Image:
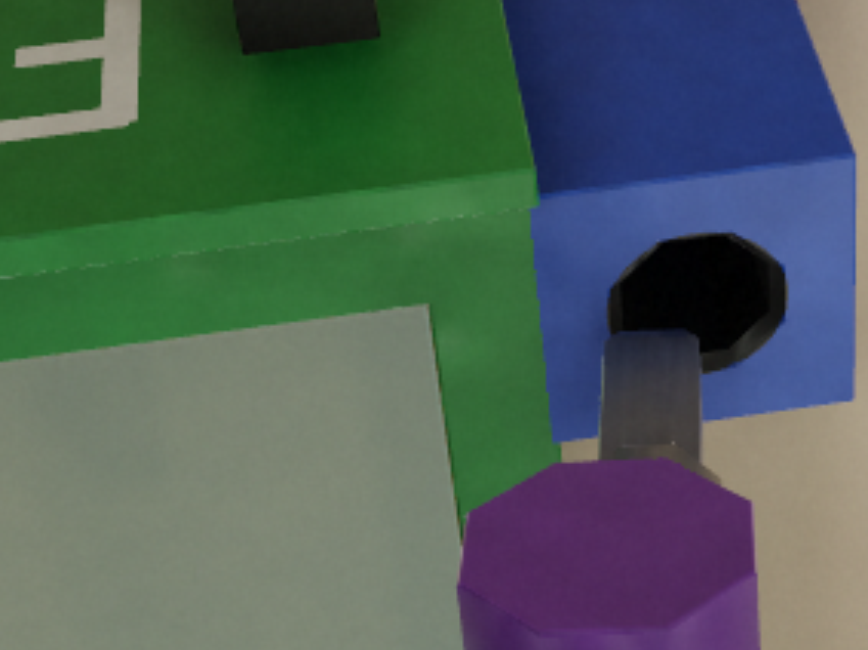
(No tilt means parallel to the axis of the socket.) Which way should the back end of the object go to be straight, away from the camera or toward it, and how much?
Away from the camera, 12 degrees.
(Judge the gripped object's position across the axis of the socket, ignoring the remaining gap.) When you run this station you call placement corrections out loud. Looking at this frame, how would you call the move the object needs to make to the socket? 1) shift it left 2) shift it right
2
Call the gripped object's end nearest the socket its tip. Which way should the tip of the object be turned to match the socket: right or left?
Left
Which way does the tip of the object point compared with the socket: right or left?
Right
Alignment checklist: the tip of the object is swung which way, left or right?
right
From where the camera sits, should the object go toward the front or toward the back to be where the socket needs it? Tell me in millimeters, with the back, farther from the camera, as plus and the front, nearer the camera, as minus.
-1.3 mm
